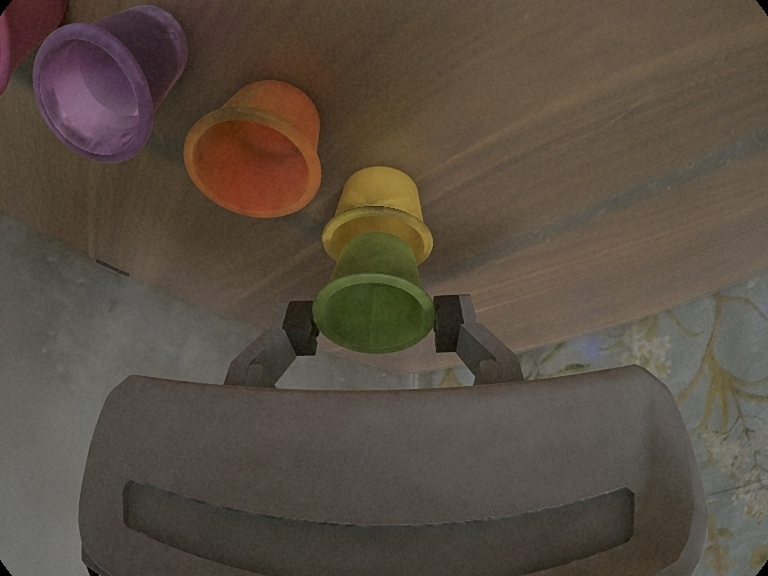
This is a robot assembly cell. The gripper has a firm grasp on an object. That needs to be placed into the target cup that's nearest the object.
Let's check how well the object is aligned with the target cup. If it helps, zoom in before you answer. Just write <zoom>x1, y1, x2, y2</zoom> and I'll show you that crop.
<zoom>250, 180, 480, 410</zoom>
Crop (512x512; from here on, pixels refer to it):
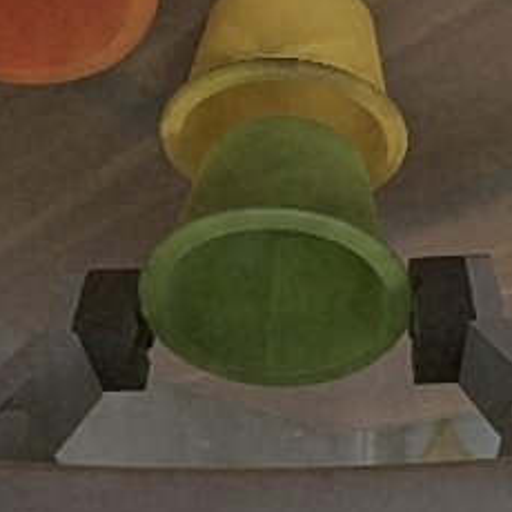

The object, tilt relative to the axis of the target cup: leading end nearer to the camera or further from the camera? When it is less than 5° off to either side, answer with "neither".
further

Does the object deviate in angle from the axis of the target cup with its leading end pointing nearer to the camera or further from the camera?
further

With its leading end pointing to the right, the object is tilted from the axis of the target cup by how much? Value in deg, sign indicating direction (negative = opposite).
-0.1

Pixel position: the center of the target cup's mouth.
(282, 149)

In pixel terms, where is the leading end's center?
(283, 180)

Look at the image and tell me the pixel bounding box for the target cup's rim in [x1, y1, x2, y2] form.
[179, 82, 387, 203]

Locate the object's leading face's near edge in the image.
(288, 111)

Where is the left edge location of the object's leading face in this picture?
(200, 175)

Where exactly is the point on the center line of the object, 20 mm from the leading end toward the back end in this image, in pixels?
(279, 245)

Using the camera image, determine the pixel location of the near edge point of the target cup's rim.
(287, 82)

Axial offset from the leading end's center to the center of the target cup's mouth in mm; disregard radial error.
8.5 mm

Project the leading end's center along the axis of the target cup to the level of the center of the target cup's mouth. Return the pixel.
(285, 149)
